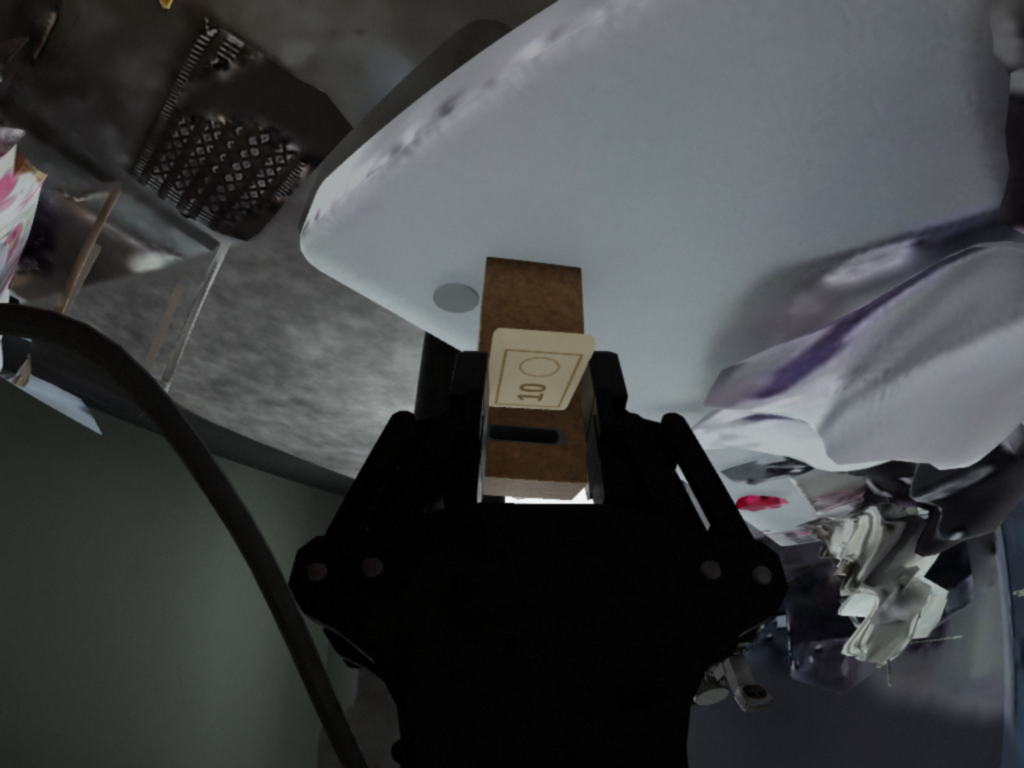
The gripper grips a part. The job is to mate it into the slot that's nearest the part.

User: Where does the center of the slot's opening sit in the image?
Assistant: [524, 434]
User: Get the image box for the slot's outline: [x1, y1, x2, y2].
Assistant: [489, 425, 558, 443]
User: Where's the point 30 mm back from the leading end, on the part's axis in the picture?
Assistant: [541, 353]
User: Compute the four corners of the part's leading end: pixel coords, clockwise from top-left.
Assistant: [484, 393], [565, 398], [566, 412], [484, 407]
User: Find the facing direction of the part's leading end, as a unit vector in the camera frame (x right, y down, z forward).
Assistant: [-0.11, 0.46, 0.88]
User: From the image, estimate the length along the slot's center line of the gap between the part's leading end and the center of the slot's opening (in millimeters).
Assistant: 37.5 mm
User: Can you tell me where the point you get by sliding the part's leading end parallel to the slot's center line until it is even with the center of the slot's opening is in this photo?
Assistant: [510, 444]
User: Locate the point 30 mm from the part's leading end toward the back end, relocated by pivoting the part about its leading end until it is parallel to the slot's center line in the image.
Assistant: [542, 354]
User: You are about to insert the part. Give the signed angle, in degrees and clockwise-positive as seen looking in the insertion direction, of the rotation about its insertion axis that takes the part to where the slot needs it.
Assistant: +1.6°
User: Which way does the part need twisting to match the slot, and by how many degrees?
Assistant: Clockwise, 1.6°
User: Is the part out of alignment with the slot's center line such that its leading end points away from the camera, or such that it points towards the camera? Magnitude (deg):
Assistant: towards, 0.6°
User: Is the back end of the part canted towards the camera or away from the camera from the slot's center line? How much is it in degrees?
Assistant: away, 0.6°
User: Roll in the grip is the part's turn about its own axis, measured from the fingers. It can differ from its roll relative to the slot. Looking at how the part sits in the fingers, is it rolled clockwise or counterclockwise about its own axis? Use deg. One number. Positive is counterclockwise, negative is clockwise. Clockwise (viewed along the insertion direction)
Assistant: 0.5
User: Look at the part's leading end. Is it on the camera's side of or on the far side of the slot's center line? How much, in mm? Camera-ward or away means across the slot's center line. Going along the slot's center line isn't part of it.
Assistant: camera's side, 5.7 mm
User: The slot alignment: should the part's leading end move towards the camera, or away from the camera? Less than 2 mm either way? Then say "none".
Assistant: away
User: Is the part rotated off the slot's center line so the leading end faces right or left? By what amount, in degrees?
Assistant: right, 1.1°
